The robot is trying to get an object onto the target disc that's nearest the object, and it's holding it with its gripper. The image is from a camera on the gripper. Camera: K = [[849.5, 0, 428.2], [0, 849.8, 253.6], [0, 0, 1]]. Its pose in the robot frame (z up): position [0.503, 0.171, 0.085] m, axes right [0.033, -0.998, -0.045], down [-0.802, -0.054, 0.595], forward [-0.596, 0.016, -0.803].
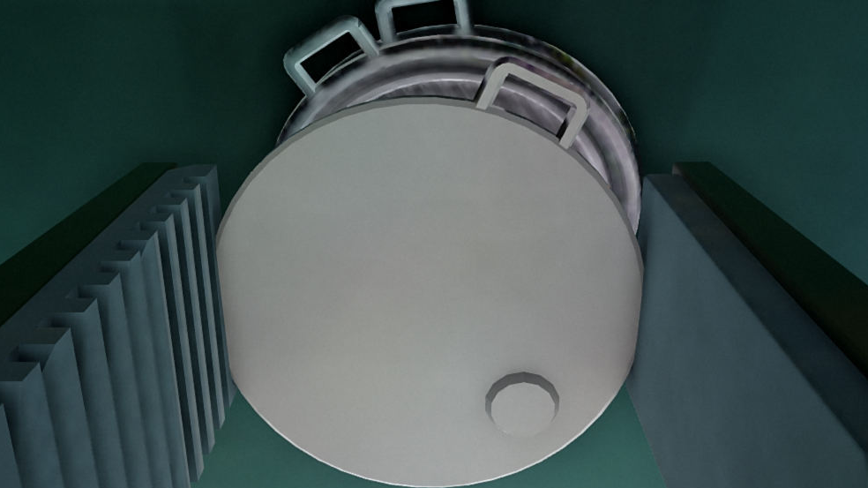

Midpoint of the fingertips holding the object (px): (425, 282)
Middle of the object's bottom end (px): (435, 287)
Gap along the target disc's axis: 15.3 mm
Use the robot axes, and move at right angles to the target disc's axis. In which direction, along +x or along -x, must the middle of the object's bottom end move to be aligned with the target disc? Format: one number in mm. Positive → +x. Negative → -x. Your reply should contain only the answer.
-0.2
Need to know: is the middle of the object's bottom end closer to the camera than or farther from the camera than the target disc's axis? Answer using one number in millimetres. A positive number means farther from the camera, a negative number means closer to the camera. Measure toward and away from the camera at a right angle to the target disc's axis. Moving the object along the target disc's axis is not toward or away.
-0.2
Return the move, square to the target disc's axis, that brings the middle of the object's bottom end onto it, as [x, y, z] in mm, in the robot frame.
[-0.2, -0.2, 0.0]
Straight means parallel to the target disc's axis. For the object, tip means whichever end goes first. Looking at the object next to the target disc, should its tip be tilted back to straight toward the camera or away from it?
Its tip should be tilted back toward the camera.
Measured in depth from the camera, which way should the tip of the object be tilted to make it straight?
Toward the camera
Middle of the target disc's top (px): (442, 203)
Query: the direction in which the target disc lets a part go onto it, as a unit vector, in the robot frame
[0.00, 0.00, -1.00]
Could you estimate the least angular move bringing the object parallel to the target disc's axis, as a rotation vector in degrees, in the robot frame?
[0, -12, 0]
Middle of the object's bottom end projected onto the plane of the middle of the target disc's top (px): (440, 201)
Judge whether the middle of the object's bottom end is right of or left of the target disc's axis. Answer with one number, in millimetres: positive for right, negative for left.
-0.2
